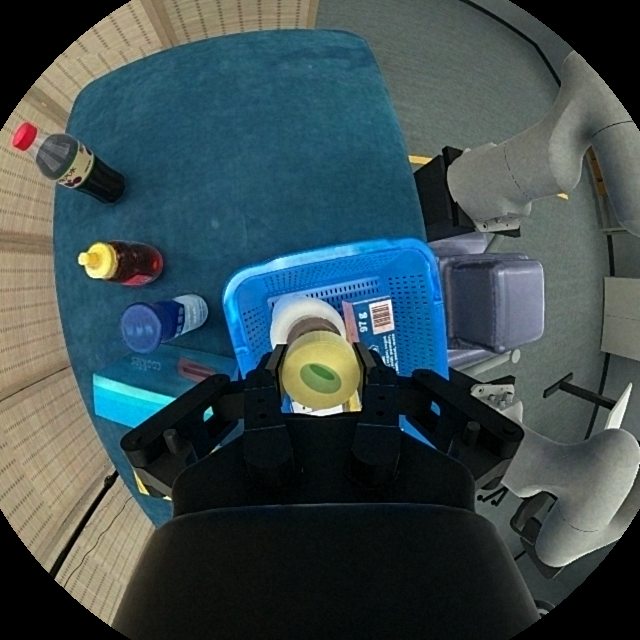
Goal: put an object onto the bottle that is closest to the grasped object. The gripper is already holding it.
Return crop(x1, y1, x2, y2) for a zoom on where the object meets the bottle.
crop(240, 310, 360, 430)
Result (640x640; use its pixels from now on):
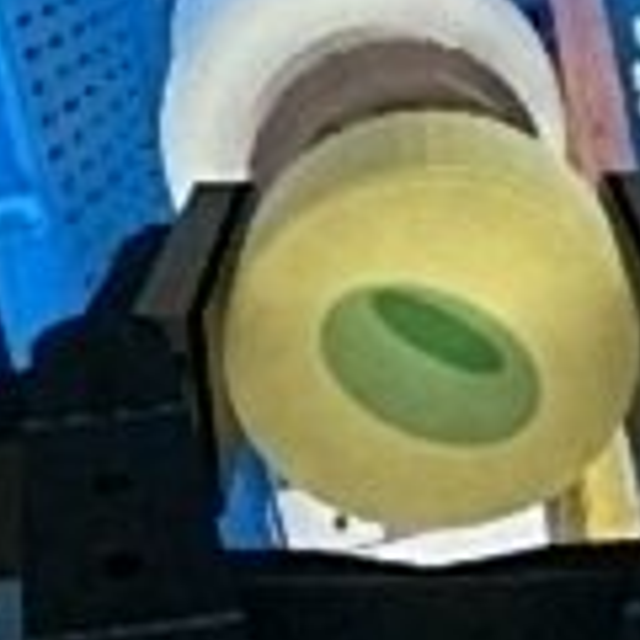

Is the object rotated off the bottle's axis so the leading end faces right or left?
Right

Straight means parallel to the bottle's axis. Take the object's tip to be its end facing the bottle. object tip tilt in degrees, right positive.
9

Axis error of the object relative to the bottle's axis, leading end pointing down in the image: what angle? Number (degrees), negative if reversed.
-9

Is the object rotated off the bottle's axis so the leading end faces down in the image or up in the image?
Up

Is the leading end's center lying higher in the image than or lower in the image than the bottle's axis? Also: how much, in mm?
Lower, 0.4 mm
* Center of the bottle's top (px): (418, 218)
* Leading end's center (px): (430, 285)
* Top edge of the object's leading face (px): (430, 106)
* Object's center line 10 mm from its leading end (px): (430, 328)
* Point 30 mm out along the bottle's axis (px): (466, 287)
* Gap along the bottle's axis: 27.3 mm
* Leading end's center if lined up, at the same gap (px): (460, 280)
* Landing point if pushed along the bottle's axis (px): (392, 222)
